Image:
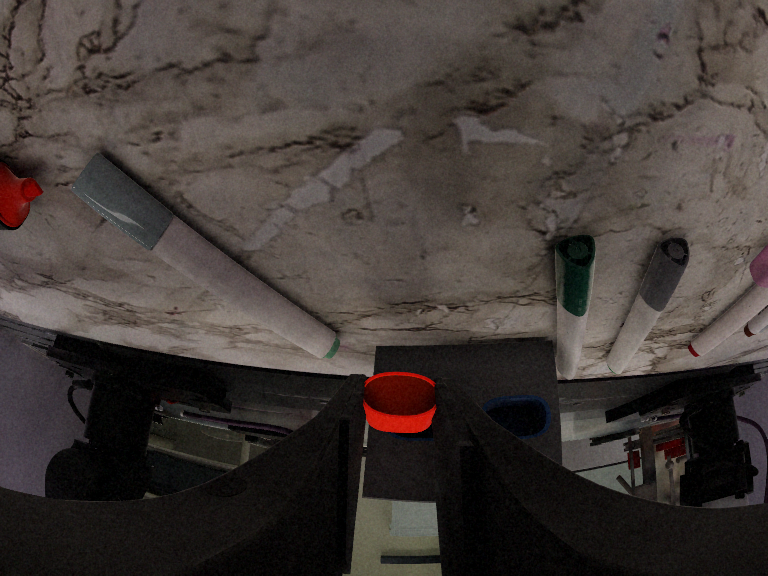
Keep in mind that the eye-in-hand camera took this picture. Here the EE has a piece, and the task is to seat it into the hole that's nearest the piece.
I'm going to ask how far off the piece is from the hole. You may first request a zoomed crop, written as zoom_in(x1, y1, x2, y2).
zoom_in(340, 340, 480, 480)
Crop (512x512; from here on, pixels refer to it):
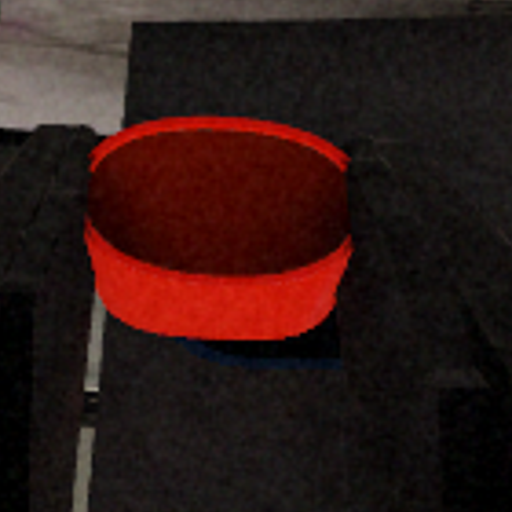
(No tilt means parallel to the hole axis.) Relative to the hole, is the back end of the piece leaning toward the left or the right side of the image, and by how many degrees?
Toward the right side, 10 degrees
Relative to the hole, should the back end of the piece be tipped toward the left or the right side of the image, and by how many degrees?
Toward the left side, 10 degrees
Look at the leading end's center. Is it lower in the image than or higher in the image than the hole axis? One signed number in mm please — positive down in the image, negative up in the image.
-0.4
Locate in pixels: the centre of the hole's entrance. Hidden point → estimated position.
(291, 289)
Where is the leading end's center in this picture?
(217, 264)
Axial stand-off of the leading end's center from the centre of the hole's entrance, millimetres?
Can't tell exactly when looking along the axis: probably 5 to 22 mm. A side view would settle it.
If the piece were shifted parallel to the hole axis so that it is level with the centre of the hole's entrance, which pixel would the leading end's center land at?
(240, 289)
